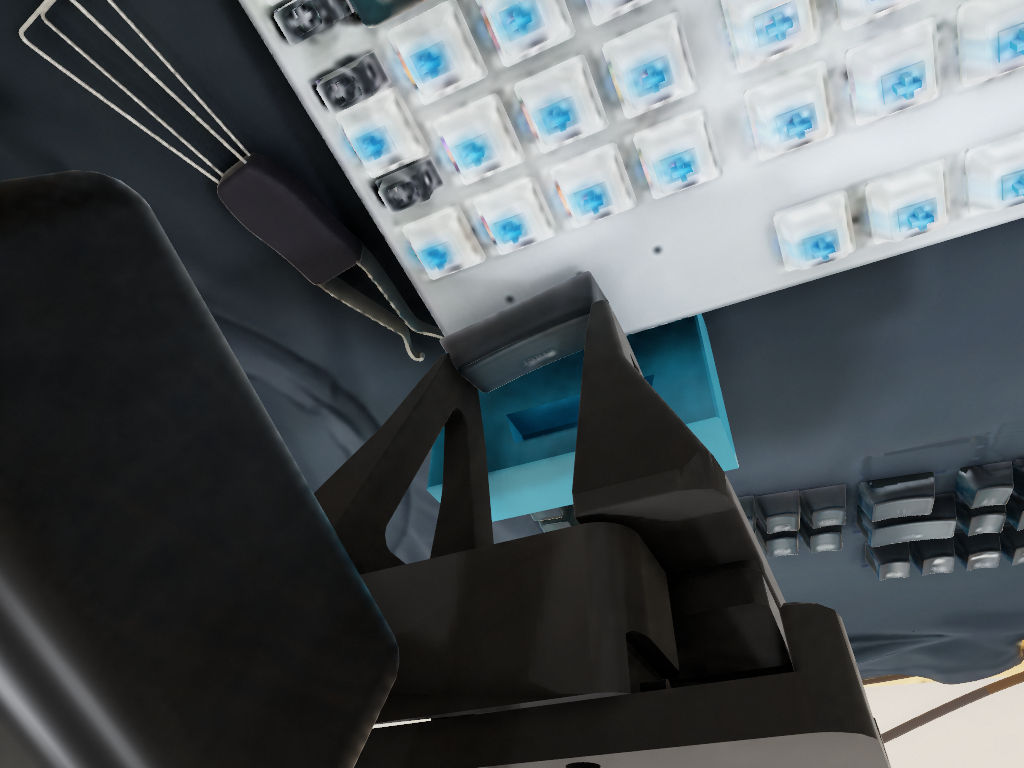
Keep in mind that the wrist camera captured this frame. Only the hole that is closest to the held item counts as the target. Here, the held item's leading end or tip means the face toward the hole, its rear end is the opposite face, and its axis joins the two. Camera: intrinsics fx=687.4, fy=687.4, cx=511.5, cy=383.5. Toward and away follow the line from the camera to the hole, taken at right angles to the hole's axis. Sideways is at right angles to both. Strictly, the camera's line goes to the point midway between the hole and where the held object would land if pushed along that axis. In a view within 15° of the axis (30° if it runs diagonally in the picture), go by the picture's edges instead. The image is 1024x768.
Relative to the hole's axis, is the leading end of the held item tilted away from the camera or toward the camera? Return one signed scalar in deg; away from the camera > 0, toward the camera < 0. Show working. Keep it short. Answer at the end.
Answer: If it were straight, the held item would be seen about 48° from end-on
It's seen about 39° from end-on
Its rear end leans 48 - 39 = 9° toward the camera, so its leading end points away from the camera
Final answer: 9
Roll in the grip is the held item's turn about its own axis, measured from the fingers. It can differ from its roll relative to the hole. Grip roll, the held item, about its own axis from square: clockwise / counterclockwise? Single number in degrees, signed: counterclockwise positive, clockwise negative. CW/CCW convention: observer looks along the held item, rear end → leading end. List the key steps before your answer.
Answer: Across its leading end, its midline runs from (475, 386) to (617, 324)
Square in the fingers, that would run from (474, 378) to (619, 332)
So it's rolled about 7° counterclockwise
Final answer: 7
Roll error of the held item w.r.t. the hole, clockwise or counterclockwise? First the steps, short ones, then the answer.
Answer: Across its leading end, its midline runs from (475, 386) to (617, 324)
Matched to the hole, that would run from (474, 378) to (619, 332)
So it's rolled about 7° counterclockwise
Final answer: Counterclockwise
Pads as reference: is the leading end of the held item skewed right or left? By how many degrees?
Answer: 0°
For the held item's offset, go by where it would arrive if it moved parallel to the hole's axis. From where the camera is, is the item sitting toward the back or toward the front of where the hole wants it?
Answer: back
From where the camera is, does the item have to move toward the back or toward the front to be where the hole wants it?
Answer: front
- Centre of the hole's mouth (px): (578, 410)
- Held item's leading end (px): (544, 356)
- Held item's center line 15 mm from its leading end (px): (519, 327)
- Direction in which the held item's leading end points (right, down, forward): [0.44, 0.45, 0.78]
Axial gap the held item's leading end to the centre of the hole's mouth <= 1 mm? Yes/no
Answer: No
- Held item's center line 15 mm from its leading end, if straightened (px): (520, 317)
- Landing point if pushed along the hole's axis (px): (569, 397)
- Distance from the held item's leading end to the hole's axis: 5.9 mm
